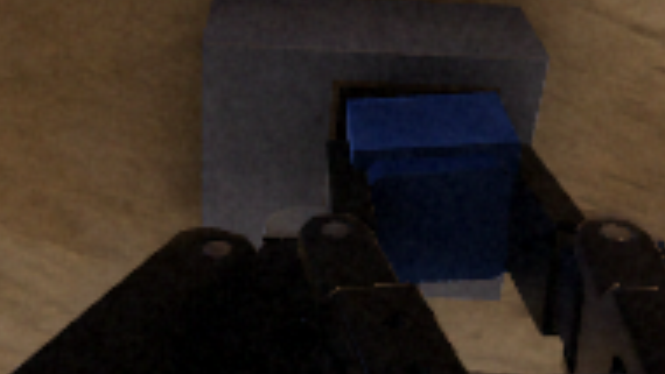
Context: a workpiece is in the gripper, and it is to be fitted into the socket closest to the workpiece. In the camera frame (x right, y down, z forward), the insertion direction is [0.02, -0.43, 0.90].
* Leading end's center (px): (421, 158)
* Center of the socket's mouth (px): (407, 153)
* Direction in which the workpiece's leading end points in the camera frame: [0.01, -0.41, 0.91]
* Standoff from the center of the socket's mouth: 5.9 mm
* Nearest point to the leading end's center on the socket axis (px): (411, 168)
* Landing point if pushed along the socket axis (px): (417, 142)

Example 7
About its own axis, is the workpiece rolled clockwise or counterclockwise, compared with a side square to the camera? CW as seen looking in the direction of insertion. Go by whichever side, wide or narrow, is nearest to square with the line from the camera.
Clockwise

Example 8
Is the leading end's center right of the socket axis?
Yes

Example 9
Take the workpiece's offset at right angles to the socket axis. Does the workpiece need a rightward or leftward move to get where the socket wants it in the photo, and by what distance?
Leftward, 2.7 mm

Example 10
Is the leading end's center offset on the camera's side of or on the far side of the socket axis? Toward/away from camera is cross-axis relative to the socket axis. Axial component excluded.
Camera's side

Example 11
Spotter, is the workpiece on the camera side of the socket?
Yes

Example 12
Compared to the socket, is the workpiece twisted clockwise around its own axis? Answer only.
No

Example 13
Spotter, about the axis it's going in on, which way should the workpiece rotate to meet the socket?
Clockwise

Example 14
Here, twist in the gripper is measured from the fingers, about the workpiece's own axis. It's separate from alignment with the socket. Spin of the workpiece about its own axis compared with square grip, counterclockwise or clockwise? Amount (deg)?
Counterclockwise, 5°
